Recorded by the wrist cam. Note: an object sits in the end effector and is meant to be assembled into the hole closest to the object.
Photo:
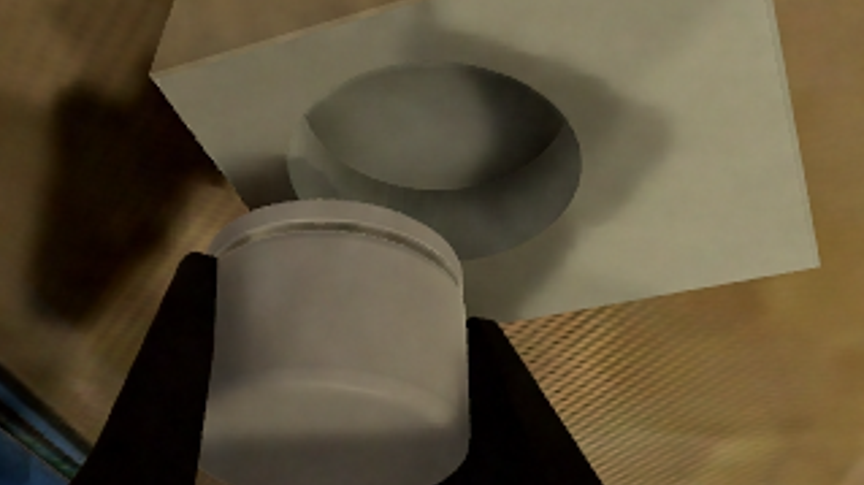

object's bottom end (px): (332, 274)
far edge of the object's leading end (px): (332, 338)
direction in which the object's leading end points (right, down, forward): [0.04, -0.73, 0.68]
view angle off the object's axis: 58 degrees
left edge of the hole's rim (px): (287, 162)
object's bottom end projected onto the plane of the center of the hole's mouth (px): (340, 206)
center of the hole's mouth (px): (432, 172)
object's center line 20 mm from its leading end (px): (321, 439)
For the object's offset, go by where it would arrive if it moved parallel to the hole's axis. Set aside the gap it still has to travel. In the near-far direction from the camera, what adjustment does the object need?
Move it nearer the camera.
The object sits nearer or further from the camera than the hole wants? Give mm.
Further, 7.6 mm.
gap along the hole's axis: 10.6 mm
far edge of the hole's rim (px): (422, 262)
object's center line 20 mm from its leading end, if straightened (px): (315, 432)
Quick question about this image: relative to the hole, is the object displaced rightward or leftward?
It's displaced leftward.
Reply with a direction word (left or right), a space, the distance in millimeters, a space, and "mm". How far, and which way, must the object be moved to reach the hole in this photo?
right 11.2 mm
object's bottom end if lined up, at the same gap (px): (431, 240)
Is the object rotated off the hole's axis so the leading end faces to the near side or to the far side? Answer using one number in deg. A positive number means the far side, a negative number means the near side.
-5
